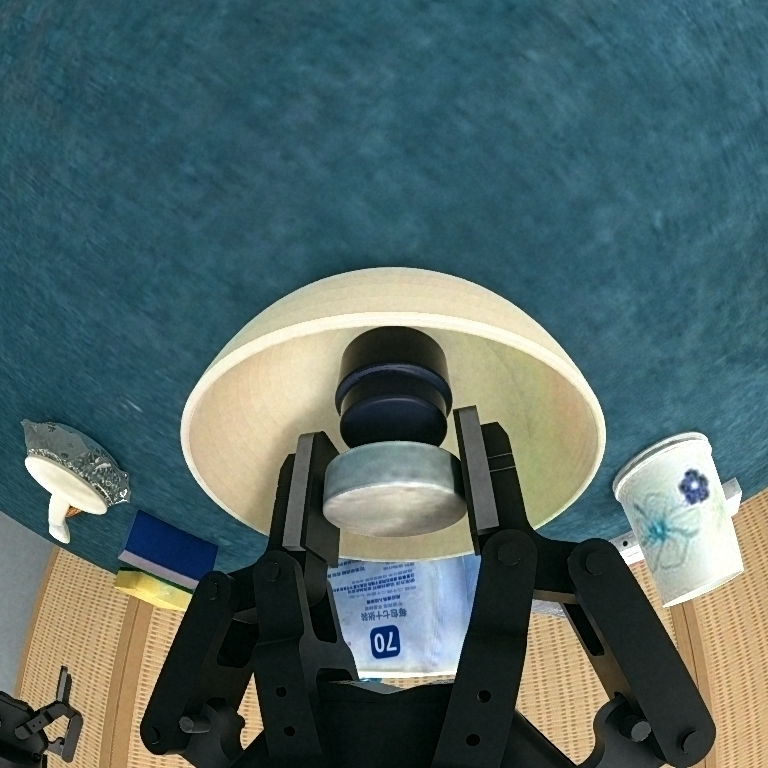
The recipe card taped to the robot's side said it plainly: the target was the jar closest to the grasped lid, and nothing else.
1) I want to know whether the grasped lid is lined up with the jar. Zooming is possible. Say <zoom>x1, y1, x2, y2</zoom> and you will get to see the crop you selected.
<zoom>310, 340, 540, 570</zoom>
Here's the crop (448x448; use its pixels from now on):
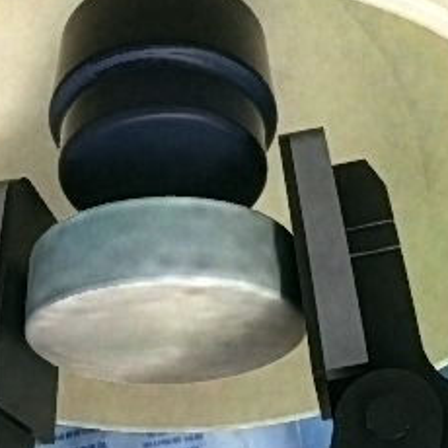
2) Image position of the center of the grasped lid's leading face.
(165, 265)
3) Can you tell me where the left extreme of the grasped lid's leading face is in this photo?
(31, 266)
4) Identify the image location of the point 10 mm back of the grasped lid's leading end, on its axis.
(166, 327)
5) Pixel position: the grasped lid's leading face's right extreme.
(298, 261)
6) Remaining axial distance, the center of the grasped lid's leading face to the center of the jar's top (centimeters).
1.5 cm
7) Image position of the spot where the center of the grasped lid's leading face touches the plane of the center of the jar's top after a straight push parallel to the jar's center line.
(165, 185)
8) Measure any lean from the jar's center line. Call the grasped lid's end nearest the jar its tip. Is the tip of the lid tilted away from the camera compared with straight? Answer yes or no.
no
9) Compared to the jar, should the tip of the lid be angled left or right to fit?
Right.
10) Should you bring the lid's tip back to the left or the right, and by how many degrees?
The right, 2°
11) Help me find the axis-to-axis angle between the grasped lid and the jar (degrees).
5°
